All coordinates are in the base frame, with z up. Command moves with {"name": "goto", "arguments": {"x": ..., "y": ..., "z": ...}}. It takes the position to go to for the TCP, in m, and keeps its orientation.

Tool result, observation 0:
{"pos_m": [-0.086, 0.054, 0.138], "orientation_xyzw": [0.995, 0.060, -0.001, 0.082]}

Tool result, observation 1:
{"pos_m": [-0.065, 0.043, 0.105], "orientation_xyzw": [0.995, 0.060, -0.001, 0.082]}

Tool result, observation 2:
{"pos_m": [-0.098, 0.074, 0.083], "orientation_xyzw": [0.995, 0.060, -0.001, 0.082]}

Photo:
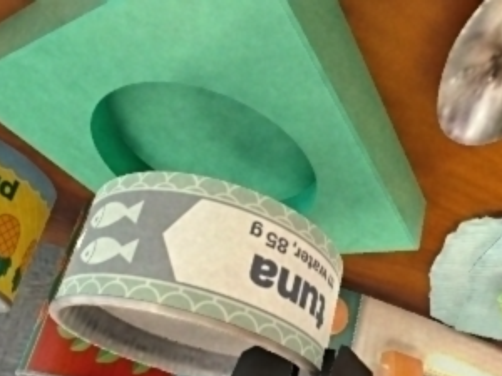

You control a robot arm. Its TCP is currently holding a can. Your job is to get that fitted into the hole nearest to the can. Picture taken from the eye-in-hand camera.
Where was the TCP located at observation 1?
[-0.065, 0.043, 0.105]
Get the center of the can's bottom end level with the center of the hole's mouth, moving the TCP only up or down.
{"name": "goto", "arguments": {"x": -0.098, "y": 0.074, "z": 0.057}}
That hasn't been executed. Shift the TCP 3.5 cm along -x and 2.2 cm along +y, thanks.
{"name": "goto", "arguments": {"x": -0.133, "y": 0.096, "z": 0.083}}
